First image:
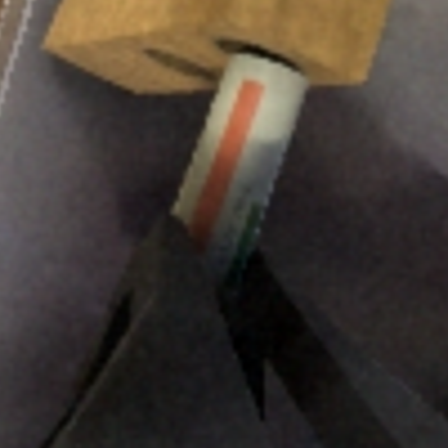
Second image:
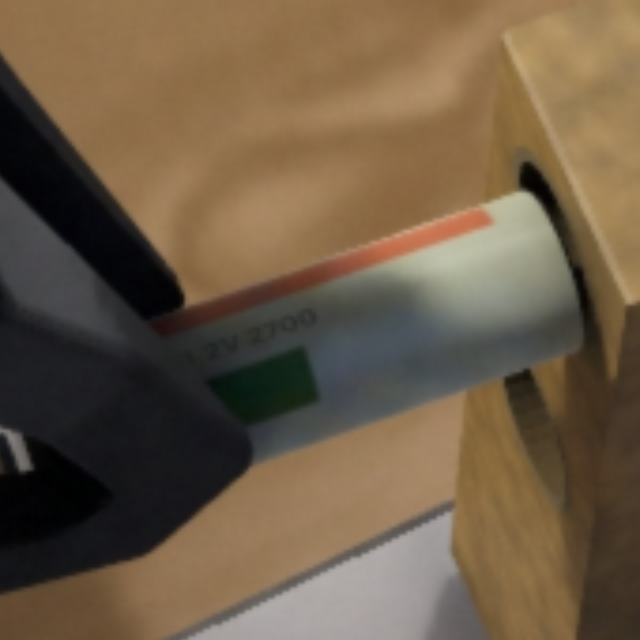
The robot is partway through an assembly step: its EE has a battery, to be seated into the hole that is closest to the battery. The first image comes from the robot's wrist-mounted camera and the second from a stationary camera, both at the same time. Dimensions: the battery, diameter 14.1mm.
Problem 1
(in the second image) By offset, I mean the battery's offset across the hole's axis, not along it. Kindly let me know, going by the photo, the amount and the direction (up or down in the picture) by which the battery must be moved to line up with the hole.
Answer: Up, 1.9 mm
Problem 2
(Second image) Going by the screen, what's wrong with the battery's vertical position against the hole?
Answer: It's low
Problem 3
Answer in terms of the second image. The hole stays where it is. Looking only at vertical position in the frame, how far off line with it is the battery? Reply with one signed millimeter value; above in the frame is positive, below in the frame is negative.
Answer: -1.9 mm
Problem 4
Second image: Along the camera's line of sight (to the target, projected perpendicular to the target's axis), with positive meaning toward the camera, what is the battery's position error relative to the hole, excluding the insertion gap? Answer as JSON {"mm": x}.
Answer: {"mm": 2.0}
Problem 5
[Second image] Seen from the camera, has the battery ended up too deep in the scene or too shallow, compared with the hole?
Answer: Too shallow
